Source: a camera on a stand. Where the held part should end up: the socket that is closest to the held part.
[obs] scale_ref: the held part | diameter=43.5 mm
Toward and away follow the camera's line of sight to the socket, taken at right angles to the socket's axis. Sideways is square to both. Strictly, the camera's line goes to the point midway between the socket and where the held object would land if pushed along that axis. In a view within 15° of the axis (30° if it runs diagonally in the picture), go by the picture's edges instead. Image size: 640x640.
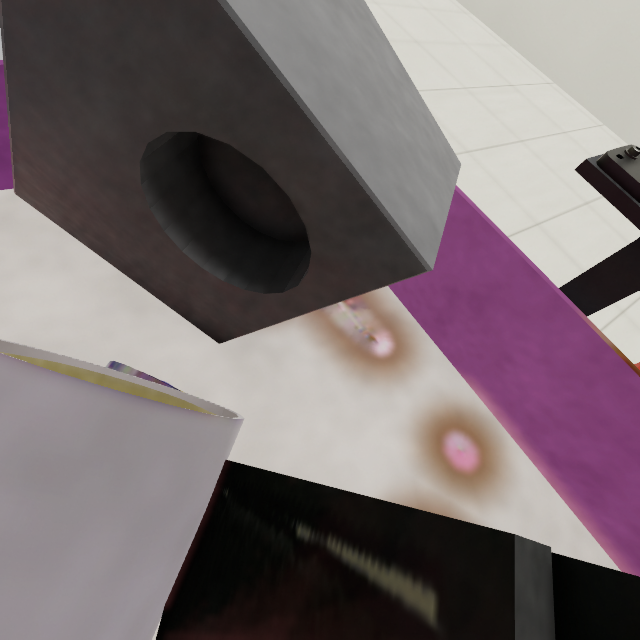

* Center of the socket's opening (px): [225, 229]
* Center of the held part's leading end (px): [126, 380]
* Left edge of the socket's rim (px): [140, 157]
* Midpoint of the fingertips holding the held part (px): [65, 503]
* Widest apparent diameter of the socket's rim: 206 px
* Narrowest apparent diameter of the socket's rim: 116 px
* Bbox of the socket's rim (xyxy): [139, 131, 310, 293]
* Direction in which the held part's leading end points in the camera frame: [0.30, -0.91, 0.27]
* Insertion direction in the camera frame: [0.37, -0.76, 0.53]
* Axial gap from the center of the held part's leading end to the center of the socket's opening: 46.0 mm
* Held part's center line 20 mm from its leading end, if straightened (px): [31, 498]
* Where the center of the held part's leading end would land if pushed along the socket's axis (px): [250, 223]

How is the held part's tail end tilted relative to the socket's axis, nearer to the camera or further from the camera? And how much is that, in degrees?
12° further

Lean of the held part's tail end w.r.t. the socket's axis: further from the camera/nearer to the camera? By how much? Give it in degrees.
12° further

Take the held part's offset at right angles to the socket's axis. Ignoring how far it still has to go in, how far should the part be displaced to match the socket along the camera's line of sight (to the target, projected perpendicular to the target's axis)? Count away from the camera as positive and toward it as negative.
+8.7 mm

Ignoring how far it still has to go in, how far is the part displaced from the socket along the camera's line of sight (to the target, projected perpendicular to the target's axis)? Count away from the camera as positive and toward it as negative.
-8.7 mm

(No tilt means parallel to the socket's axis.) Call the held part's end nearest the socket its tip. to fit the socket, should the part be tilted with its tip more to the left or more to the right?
right

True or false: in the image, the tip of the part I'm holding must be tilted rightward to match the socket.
True
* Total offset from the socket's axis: 9.5 mm
